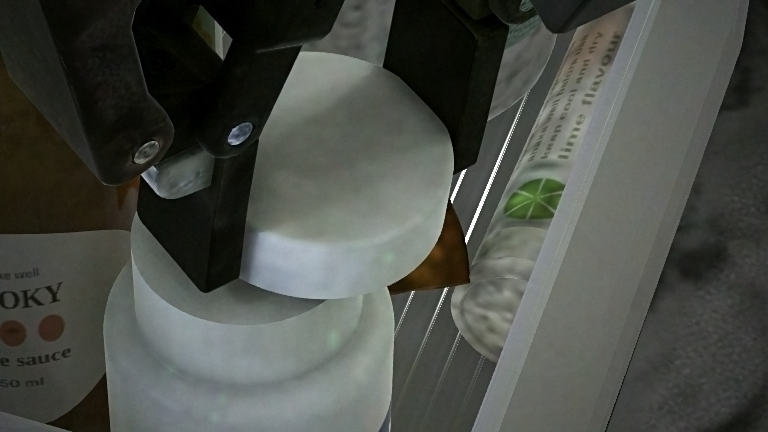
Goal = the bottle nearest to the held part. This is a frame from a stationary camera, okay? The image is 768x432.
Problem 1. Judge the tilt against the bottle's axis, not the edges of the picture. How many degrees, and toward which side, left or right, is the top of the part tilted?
6 degrees, right
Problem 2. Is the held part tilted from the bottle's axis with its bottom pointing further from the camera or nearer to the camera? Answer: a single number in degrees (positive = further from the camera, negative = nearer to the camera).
-1
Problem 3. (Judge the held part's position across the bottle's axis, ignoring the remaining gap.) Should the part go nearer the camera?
Yes
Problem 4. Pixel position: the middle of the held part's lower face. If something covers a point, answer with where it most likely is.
(311,197)
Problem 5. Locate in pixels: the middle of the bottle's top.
(246,233)
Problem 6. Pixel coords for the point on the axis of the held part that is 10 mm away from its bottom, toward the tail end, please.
(317,159)
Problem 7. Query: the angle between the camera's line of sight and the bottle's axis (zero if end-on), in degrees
40°
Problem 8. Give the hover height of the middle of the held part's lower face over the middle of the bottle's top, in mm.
3.8 mm
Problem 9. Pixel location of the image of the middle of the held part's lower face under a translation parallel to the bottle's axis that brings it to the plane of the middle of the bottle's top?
(311,212)
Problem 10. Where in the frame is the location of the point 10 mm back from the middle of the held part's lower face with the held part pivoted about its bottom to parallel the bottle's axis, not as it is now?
(311,159)
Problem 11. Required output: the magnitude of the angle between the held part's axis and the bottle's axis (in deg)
6°
